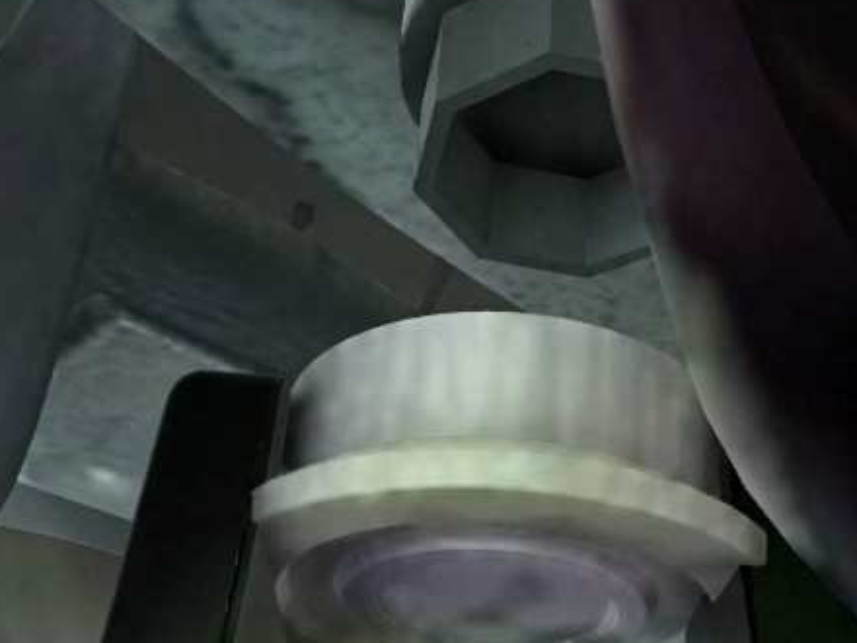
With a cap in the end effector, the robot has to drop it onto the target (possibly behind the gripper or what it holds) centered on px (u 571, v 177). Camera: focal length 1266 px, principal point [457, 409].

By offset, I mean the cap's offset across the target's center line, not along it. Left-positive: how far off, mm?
4.0 mm

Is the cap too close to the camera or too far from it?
Too far

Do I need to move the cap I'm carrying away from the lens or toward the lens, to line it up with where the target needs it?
I need to move it toward the lens.

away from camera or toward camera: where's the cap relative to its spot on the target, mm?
away from camera, 1.7 mm

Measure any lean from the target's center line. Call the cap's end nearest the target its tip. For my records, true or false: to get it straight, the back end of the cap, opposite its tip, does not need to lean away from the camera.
True
